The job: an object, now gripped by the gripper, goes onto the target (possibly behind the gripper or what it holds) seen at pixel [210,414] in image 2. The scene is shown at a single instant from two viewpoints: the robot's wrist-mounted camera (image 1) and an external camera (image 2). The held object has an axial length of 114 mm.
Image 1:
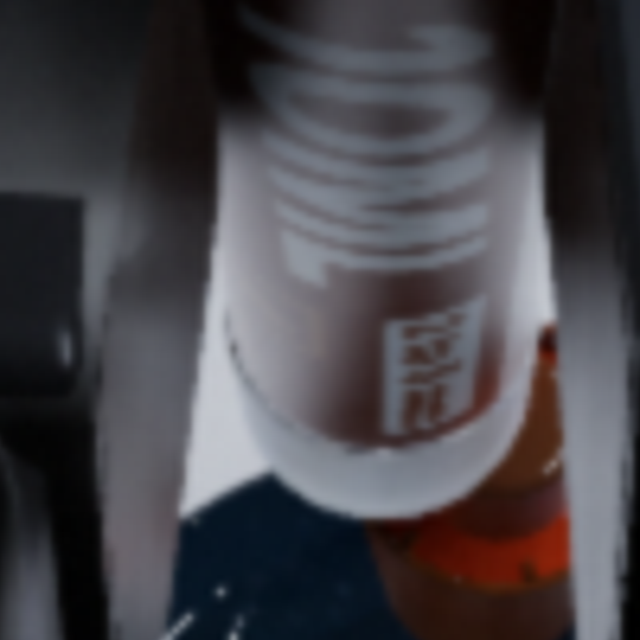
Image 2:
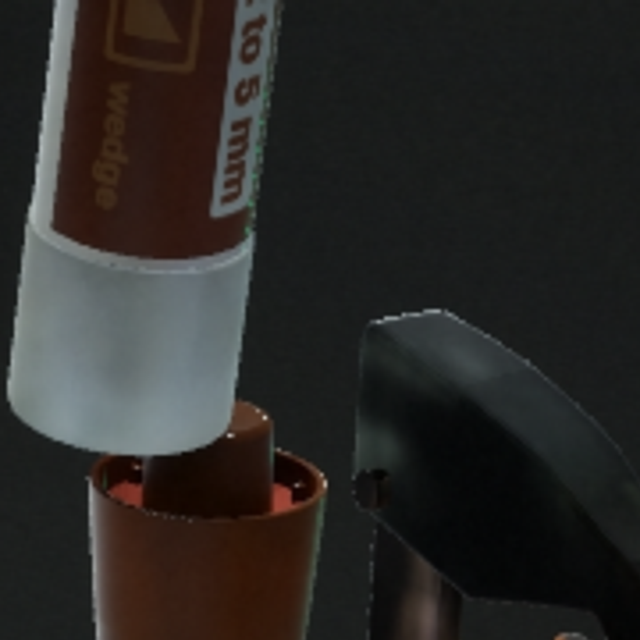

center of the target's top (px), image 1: [503, 417]
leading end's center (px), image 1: [382, 378]
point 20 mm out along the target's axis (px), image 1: [518, 281]
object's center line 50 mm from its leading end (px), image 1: [383, 72]
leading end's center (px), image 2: [118, 407]
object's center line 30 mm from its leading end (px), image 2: [161, 58]
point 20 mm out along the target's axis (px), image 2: [222, 174]
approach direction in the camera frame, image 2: [-0.03, 0.93, 0.36]
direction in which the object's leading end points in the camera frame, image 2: [-0.10, 0.89, 0.45]
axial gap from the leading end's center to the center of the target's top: 1.1 mm
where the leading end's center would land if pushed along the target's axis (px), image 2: [118, 421]
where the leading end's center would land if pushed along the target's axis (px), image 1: [382, 385]
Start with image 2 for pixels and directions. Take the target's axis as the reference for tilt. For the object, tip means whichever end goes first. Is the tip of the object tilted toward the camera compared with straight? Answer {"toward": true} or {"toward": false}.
{"toward": false}
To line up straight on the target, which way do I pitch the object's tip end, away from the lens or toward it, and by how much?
Toward the lens, 6°
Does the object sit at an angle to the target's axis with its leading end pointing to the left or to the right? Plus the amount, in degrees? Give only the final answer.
left, 4°
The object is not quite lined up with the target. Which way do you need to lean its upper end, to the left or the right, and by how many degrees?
To the left, 4°
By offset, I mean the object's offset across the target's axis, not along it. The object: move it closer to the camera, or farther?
Farther
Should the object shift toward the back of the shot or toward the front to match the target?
Toward the back
